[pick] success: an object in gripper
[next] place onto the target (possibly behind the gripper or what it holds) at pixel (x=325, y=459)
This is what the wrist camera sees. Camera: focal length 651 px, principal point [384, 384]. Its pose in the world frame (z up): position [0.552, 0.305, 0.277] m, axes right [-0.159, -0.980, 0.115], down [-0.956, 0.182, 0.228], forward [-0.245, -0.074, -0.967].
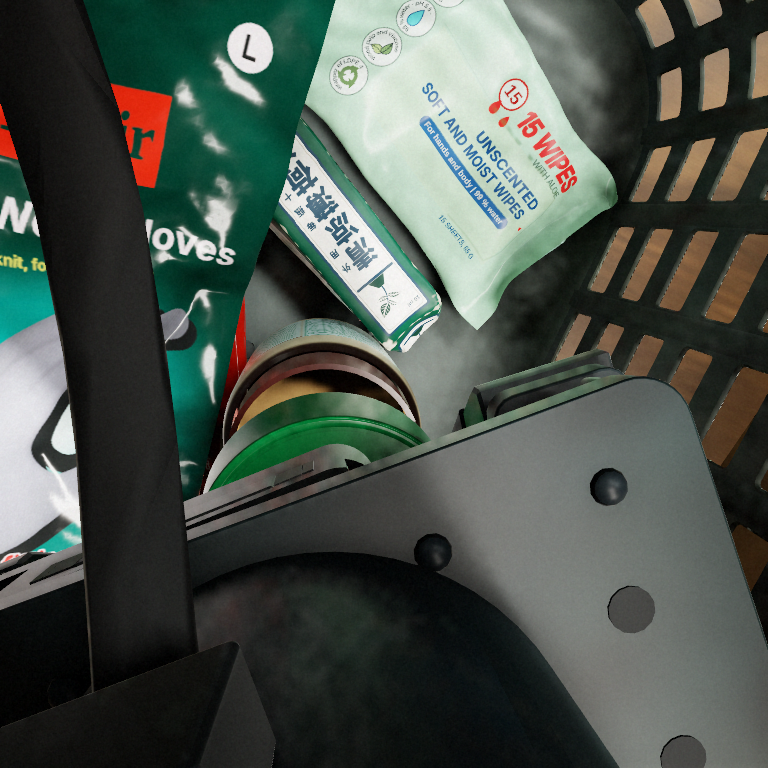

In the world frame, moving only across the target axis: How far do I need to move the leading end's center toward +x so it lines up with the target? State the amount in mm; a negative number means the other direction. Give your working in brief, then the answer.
Move to the right ≈ 0.1 mm, along [-0.10, -0.99, 0.00]
Move further from the camera ≈ -6.8 mm, along [-0.99, 0.10, 0.00]
x: 0.1 × -0.1 + -6.8 × -0.99 = 6.7 mm
Answer: 6.7

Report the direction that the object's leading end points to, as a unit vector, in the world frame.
[0.02, 0.03, -1.00]

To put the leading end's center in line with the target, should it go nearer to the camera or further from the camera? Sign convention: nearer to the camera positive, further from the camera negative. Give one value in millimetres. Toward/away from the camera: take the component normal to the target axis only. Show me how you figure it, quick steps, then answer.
Leading end at [329, 512], target at [325, 459]
Gap along the axis ≈ 23.1 mm
Pushed straight on, it lands at [327, 480]
Its miss has a component of 21.2 px further from the camera
Scale that way ≈ 3.11 px/mm
Offset = 21.2 / 3.11 = 6.8 mm
Answer: 6.8

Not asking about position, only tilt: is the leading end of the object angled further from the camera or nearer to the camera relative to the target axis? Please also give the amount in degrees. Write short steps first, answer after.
If it were straight, the object would be seen about 24° from end-on
It's seen about 25° from end-on
Its rear end leans 25 - 24 = 1° further from the camera, so its leading end points nearer to the camera
Answer: Nearer, 1°

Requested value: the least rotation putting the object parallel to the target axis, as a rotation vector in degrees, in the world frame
[-2, 1, 0]

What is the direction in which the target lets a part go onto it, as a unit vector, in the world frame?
[0.00, 0.00, -1.00]

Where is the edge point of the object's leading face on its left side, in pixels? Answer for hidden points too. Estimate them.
[202, 526]

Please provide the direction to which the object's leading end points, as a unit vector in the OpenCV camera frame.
[-0.15, -0.24, 0.96]

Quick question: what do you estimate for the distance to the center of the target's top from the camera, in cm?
19.9 cm

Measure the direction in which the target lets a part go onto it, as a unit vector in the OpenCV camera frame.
[-0.12, -0.23, 0.97]

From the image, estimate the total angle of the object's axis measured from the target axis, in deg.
2°
